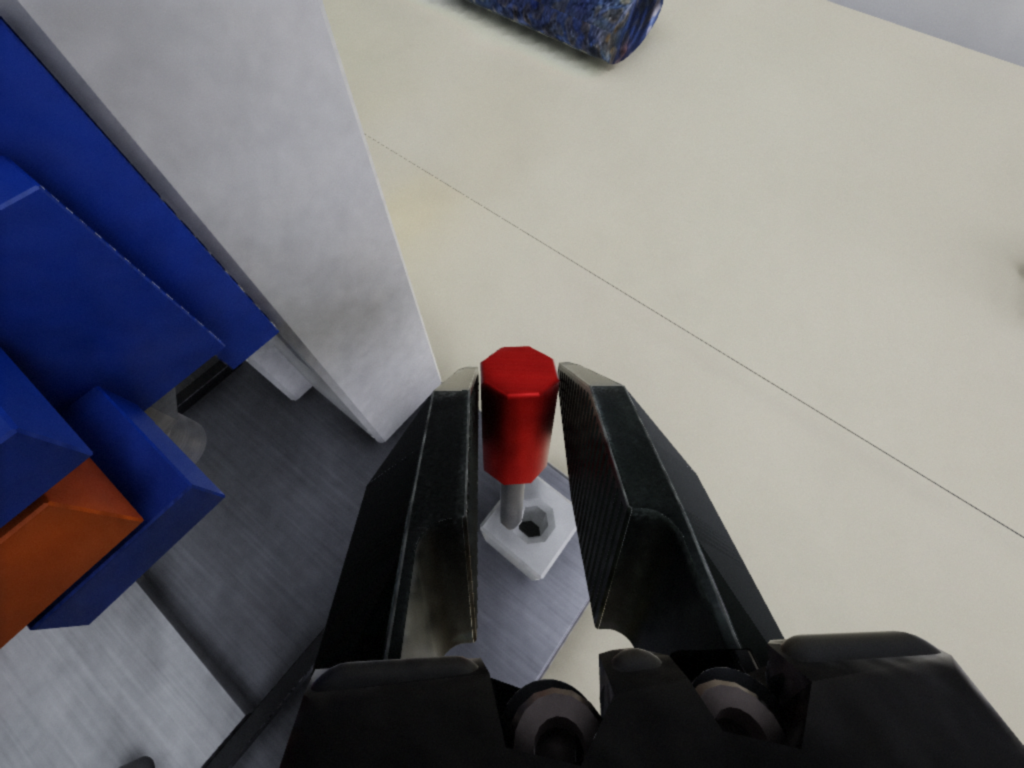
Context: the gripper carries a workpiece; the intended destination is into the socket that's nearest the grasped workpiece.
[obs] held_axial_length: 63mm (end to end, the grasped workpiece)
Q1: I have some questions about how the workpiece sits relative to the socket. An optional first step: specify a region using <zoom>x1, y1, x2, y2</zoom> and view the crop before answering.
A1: <zoom>410, 470, 560, 620</zoom>
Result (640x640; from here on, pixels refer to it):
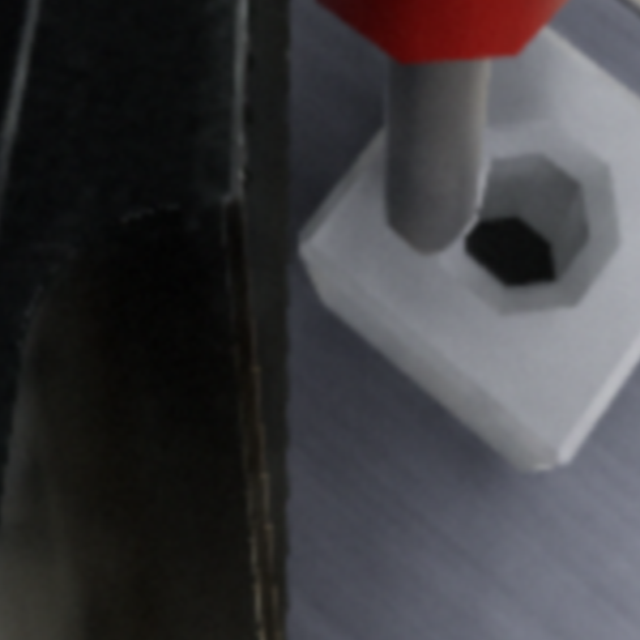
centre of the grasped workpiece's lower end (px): (427, 240)
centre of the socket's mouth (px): (525, 214)
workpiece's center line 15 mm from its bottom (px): (434, 125)
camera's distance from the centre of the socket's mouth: 13.7 cm
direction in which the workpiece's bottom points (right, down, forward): [-0.03, 0.72, 0.69]
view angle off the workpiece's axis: 28 degrees

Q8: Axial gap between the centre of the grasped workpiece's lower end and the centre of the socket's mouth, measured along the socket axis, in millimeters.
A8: Unclear from nearly end-on: probably 0 to 9 mm. A side view would help.
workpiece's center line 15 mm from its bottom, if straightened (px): (429, 209)
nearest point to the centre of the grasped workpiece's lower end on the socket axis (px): (527, 209)
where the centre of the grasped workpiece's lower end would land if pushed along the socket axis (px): (427, 245)

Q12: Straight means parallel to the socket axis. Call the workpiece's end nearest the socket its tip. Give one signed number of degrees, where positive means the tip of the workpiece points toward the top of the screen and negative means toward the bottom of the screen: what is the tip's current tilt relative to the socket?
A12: -21

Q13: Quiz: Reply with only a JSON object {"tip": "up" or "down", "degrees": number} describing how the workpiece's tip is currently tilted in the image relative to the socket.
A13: {"tip": "down", "degrees": 21}

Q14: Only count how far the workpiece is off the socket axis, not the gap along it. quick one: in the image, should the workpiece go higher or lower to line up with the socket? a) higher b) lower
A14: a
